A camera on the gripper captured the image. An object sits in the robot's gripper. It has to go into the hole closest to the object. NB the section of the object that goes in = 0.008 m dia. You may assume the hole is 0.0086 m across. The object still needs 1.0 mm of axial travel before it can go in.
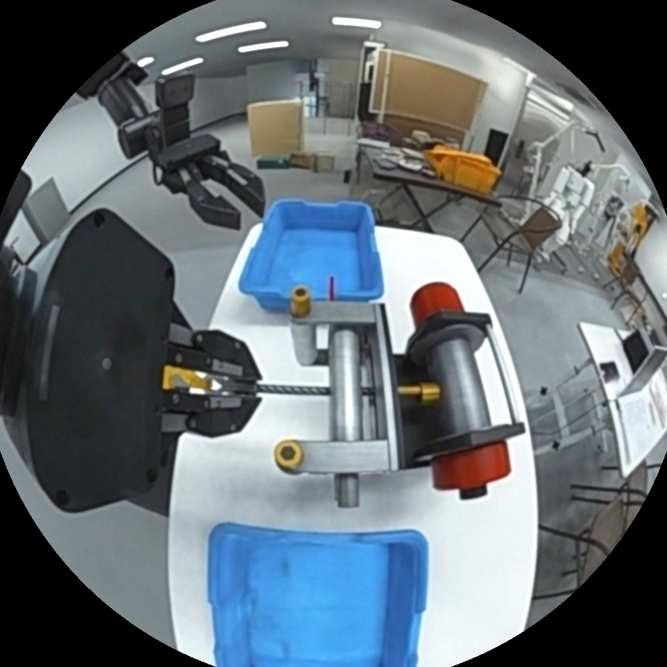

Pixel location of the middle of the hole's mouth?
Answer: x=418, y=394
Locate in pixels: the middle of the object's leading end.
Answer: x=419, y=390
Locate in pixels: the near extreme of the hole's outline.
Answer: x=420, y=394
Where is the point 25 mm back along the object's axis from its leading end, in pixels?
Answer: x=393, y=391
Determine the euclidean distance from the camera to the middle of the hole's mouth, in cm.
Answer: 22.8 cm
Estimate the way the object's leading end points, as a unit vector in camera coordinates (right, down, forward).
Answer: [1.00, 0.04, 0.09]
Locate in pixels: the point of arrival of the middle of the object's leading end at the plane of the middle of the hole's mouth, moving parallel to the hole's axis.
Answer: x=420, y=390
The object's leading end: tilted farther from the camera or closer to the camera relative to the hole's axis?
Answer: farther
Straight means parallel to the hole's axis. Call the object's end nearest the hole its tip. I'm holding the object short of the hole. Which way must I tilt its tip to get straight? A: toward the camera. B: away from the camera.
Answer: A
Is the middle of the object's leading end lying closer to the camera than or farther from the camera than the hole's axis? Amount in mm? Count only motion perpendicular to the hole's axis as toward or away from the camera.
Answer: Can't tell exactly from this view: somewhere between 14.0 mm closer and 3.0 mm closer. A closer look or another angle would help.
